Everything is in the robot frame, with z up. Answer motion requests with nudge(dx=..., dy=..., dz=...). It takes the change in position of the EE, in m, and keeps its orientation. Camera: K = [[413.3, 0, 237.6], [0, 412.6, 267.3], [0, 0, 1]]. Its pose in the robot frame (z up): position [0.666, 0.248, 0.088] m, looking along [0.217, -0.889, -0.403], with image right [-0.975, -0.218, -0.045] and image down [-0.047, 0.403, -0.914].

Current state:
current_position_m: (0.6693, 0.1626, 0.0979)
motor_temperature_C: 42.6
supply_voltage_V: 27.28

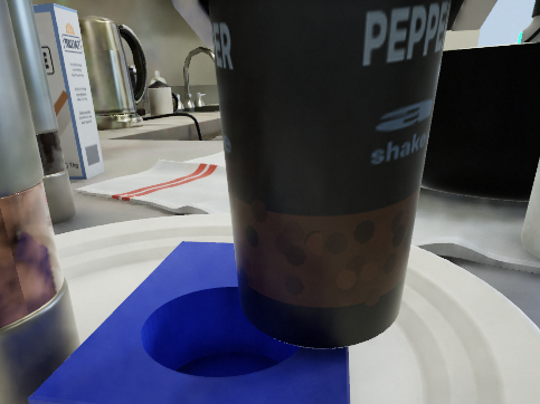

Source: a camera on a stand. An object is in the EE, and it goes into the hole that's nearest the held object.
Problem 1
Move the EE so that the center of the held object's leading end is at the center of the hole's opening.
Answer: nudge(dx=0.0227, dy=0.0081, dz=-0.0054)

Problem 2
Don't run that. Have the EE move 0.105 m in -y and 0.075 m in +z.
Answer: nudge(dx=0.0000, dy=-0.1050, dz=0.0750)

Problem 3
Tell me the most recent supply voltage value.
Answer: 27.28 V
